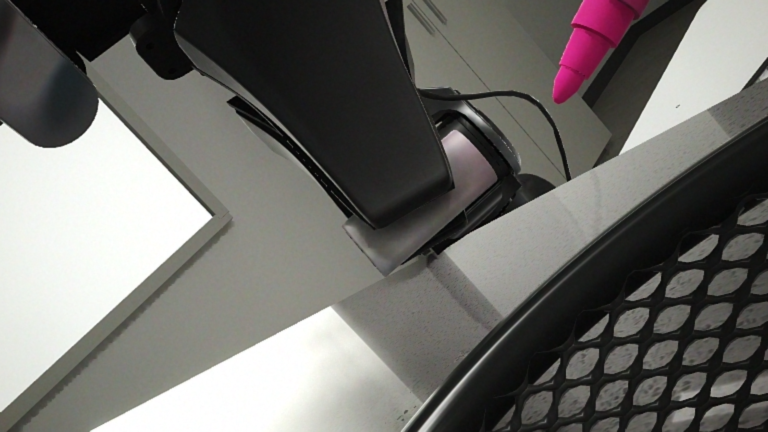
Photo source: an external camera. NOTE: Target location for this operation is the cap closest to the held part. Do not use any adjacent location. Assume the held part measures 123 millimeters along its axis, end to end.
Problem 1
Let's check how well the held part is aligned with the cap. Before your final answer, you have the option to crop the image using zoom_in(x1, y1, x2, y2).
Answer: zoom_in(410, 0, 670, 260)
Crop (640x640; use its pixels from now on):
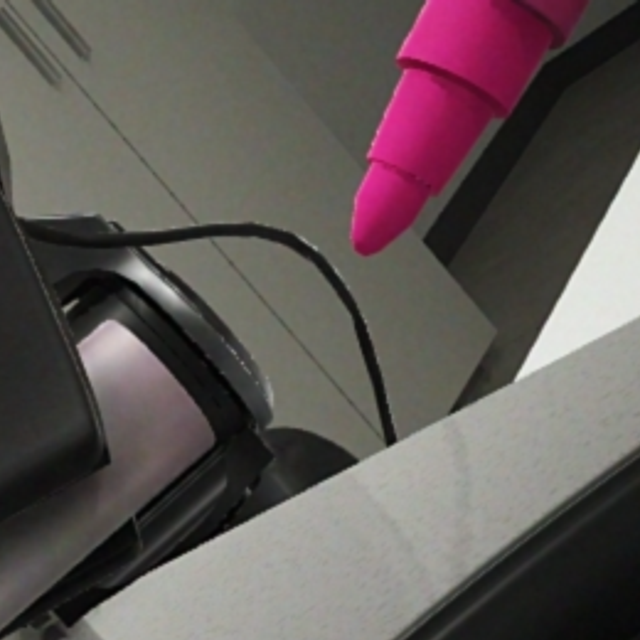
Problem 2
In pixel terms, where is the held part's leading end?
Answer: [360, 253]
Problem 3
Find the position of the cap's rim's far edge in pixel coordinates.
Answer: [150, 392]
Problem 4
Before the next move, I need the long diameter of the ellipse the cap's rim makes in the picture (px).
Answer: 136 px
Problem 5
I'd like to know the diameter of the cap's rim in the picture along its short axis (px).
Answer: 26 px
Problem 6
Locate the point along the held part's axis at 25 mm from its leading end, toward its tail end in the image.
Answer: [493, 12]
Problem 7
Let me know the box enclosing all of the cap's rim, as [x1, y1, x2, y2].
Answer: [115, 331, 205, 435]
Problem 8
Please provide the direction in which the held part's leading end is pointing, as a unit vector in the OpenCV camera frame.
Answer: [-0.47, 0.88, 0.09]
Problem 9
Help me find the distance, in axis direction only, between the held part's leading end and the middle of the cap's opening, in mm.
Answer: 22.3 mm
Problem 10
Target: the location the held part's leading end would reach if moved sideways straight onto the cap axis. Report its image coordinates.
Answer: [340, 229]
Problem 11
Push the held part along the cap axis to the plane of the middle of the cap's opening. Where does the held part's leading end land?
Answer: [179, 408]
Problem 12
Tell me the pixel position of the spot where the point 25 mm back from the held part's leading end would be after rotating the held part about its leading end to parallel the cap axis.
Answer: [558, 83]
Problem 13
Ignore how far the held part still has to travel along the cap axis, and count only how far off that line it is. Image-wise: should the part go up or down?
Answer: Up
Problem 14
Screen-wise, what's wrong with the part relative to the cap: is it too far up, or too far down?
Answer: It's too far down on the screen.
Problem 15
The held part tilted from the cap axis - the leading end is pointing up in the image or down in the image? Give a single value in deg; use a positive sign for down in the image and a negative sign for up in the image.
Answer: 21
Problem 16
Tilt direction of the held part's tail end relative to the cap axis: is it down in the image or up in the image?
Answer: Up
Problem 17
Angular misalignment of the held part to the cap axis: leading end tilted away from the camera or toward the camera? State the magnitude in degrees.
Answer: Away, 10 degrees
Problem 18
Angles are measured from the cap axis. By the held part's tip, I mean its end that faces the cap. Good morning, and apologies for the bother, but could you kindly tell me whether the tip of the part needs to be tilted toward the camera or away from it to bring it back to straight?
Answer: Toward
